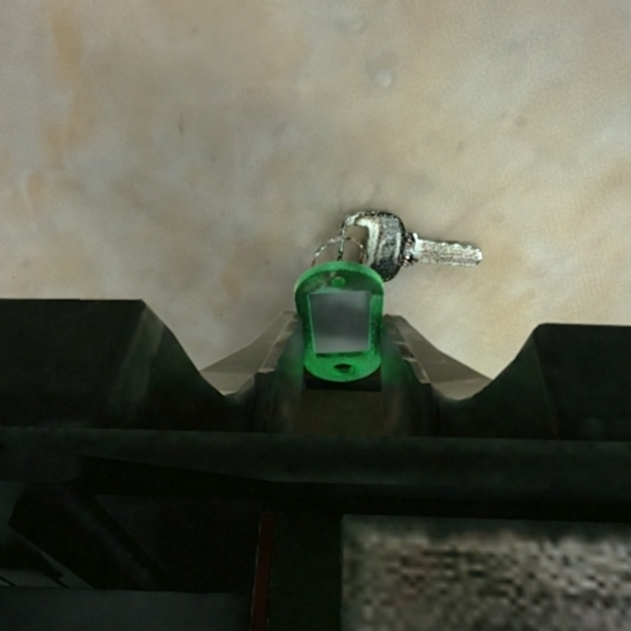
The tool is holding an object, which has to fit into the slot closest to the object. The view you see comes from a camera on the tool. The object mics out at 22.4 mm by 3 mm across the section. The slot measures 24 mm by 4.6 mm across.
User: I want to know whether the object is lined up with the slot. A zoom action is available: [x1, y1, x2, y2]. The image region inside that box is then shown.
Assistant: [200, 200, 430, 430]
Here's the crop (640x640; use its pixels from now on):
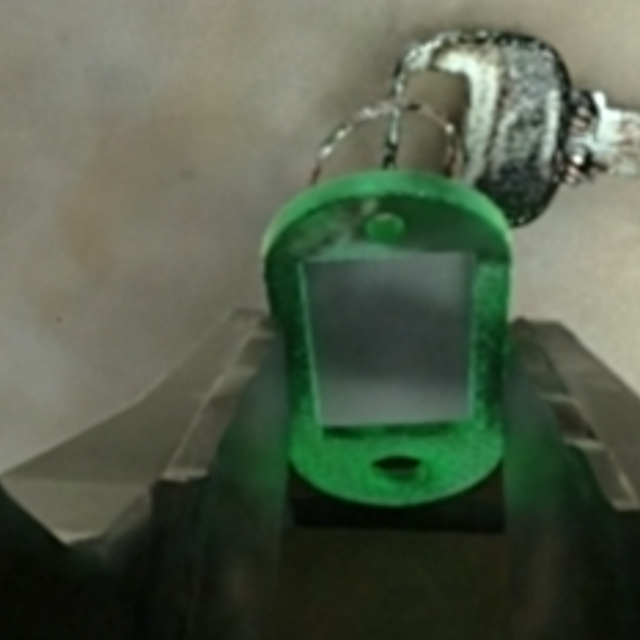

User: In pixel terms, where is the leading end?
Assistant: (398, 496)

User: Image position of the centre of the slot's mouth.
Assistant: (396, 513)

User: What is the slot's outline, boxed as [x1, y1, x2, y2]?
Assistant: [285, 494, 508, 534]

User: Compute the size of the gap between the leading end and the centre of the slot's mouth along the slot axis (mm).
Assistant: 2.8 mm

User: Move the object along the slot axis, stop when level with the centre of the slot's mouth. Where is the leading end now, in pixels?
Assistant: (399, 511)

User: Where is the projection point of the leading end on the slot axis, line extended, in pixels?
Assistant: (395, 498)

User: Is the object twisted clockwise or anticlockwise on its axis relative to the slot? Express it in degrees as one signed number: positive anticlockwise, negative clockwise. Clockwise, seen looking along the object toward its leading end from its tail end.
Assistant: 5.9

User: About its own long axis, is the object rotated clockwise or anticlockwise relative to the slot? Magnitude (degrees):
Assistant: anticlockwise, 5.9°

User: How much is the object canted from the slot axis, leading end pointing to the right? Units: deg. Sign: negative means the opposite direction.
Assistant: -0.7

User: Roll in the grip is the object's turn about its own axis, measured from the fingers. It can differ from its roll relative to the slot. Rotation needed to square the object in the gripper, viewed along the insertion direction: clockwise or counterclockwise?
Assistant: Clockwise

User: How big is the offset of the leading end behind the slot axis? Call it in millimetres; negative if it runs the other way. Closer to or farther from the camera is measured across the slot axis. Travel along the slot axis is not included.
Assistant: 0.3

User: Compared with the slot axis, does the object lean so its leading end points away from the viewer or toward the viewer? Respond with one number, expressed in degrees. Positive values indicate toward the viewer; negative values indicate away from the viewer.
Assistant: -4.1

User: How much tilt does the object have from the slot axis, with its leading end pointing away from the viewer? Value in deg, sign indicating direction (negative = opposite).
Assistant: 4.1

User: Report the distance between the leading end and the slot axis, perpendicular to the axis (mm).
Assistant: 0.5 mm
